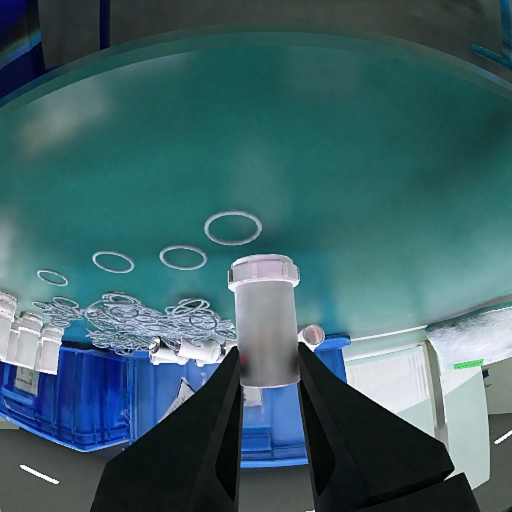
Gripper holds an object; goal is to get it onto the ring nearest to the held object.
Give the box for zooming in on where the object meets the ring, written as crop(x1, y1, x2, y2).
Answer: crop(130, 150, 390, 410)
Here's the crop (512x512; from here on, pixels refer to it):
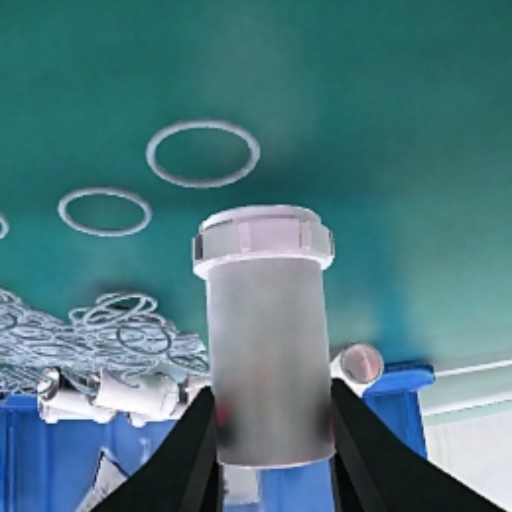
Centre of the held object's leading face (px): (259, 223)
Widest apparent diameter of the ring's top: 114 px
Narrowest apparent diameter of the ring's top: 66 px
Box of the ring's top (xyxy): [145, 122, 259, 188]
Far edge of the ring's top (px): (206, 188)
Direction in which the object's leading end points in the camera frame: [-0.06, -0.95, 0.31]
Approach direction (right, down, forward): [-0.06, -0.87, 0.49]
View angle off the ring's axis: 55°
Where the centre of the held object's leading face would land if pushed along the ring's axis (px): (256, 182)
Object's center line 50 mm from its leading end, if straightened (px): (278, 459)
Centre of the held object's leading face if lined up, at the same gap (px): (203, 201)

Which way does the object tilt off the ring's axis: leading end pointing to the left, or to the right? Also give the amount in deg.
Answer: 0°

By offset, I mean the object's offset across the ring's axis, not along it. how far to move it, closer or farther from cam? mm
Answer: closer, 10.7 mm

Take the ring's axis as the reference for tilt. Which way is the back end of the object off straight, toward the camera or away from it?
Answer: Away from the camera, by 11°.

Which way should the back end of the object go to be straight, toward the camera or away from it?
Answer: Toward the camera, by 11°.
